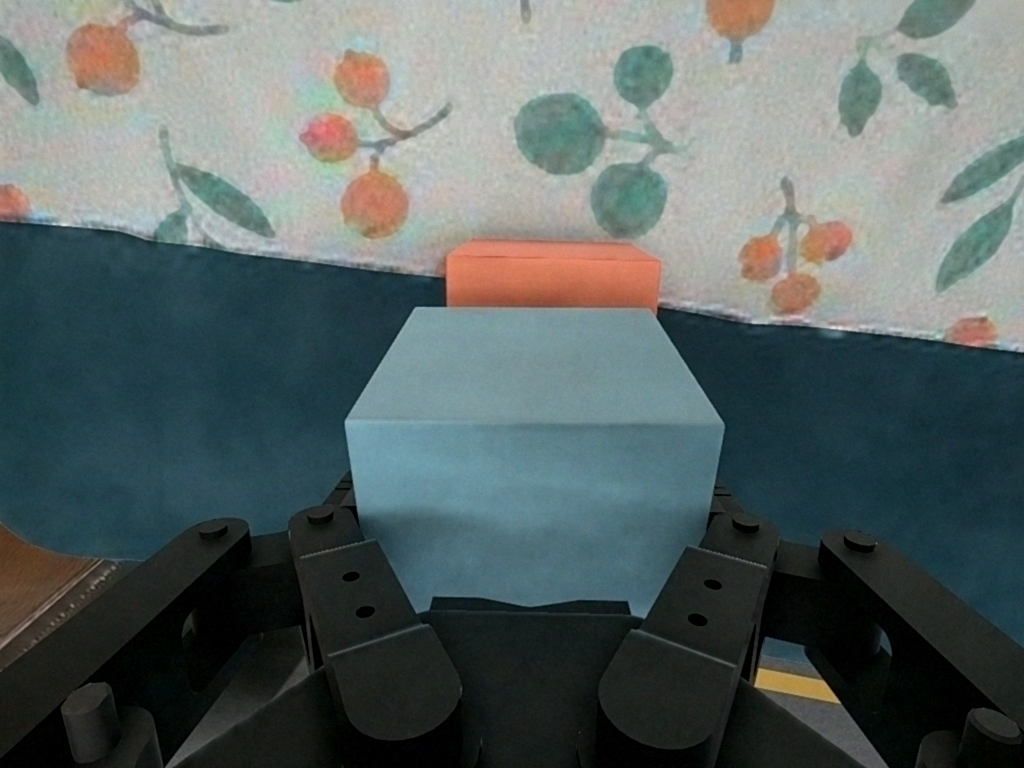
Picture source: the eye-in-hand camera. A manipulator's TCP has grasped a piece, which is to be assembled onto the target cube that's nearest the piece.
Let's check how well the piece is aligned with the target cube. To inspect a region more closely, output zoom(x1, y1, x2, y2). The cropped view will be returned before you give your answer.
zoom(380, 190, 880, 690)
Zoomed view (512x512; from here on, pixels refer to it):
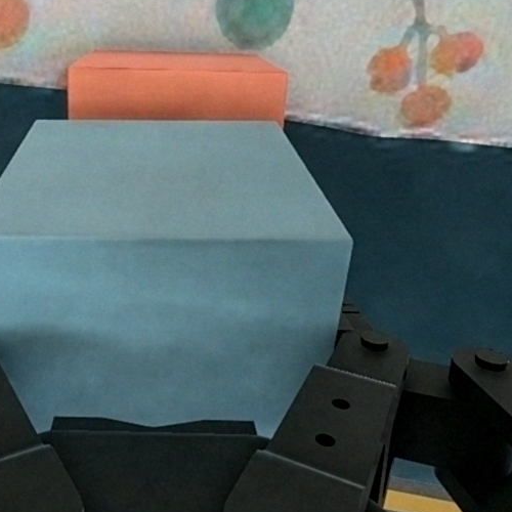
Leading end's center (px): x=154, y=227
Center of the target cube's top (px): x=172, y=175
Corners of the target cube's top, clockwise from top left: x=66, y=65, x=291, y=71, x=269, y=275, x=69, y=267
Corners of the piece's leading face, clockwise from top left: x=35, y=118, x=277, y=120, x=255, y=319, x=51, y=316
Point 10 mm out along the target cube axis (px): x=173, y=184
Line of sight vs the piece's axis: 28°
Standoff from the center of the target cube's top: 16 mm
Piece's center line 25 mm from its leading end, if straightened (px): x=152, y=260
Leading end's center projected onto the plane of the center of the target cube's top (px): x=154, y=209
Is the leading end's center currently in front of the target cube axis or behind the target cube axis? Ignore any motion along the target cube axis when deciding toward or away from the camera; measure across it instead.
Behind
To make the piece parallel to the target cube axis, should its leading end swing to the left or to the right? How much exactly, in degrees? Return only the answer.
Right, 1°
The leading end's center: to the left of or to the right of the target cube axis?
Left
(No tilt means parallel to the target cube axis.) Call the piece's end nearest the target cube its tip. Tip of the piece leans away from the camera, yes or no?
No
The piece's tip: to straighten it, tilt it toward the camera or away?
Away, by 7°.
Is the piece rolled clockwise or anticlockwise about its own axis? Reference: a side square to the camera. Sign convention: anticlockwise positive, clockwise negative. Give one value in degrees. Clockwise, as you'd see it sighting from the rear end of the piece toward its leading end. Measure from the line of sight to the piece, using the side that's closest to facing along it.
0
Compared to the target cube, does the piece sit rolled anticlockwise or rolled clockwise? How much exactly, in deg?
Anticlockwise, 1°
